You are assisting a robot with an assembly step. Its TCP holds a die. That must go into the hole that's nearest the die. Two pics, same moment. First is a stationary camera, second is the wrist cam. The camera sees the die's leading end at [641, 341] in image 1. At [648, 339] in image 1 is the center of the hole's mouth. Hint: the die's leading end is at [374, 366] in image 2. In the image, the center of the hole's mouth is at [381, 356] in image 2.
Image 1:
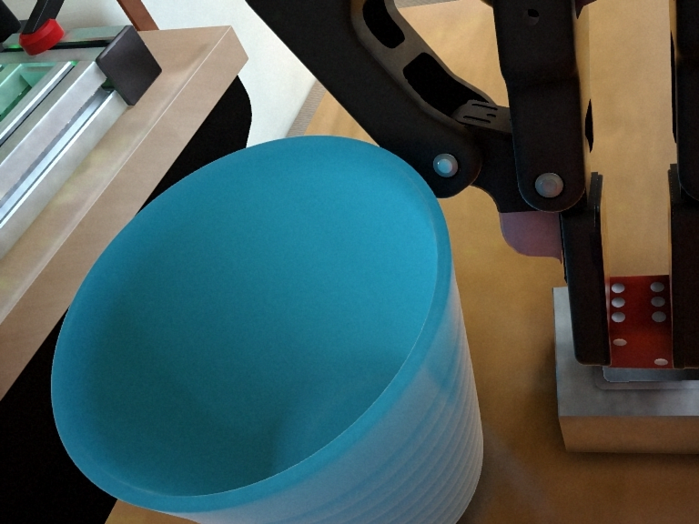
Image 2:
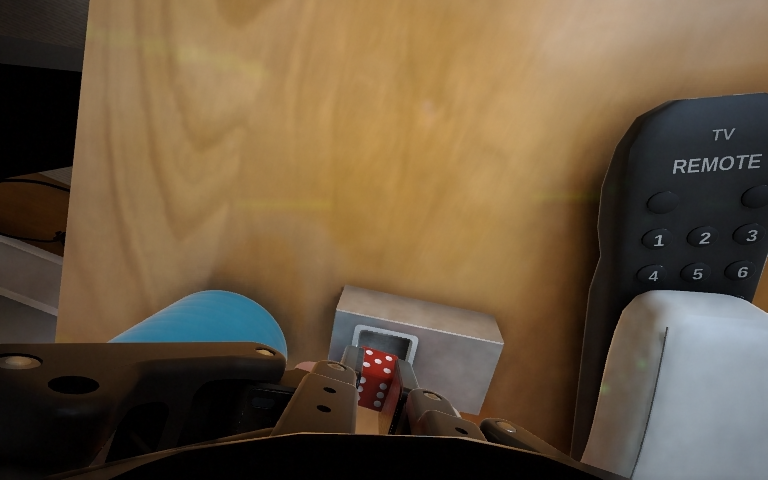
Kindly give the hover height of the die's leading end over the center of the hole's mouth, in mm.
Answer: 3
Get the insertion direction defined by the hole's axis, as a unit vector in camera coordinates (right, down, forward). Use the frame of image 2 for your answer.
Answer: [0.08, -0.33, 0.94]
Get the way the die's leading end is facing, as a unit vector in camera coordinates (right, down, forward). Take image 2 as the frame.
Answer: [0.09, -0.27, 0.96]
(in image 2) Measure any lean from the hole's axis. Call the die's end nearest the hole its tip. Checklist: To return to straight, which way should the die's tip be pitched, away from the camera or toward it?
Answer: The tip should be pitched 3° toward the camera.
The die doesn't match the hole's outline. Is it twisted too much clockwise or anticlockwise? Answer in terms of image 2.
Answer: clockwise
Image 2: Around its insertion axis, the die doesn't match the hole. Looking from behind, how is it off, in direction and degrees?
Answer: Clockwise by 5°
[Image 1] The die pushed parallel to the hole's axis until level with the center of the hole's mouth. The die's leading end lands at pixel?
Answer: [641, 348]
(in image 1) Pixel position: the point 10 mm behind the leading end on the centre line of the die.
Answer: [639, 316]
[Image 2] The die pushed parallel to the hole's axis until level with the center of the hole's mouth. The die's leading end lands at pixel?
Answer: [375, 360]
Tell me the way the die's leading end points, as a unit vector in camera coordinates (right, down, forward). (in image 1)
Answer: [0.36, 0.63, 0.69]
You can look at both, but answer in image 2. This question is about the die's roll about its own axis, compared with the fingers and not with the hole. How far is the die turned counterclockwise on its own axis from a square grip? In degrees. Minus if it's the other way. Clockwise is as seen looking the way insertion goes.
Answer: 1
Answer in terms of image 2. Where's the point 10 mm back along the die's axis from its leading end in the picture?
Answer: [371, 382]
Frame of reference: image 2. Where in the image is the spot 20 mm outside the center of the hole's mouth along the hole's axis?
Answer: [376, 392]
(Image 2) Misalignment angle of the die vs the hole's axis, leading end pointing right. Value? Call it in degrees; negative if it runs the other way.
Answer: 1
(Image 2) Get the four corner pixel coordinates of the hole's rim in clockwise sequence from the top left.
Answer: [359, 328], [413, 339], [402, 383], [351, 372]
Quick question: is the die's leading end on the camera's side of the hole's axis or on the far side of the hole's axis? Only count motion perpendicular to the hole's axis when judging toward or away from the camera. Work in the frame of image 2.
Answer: Far side
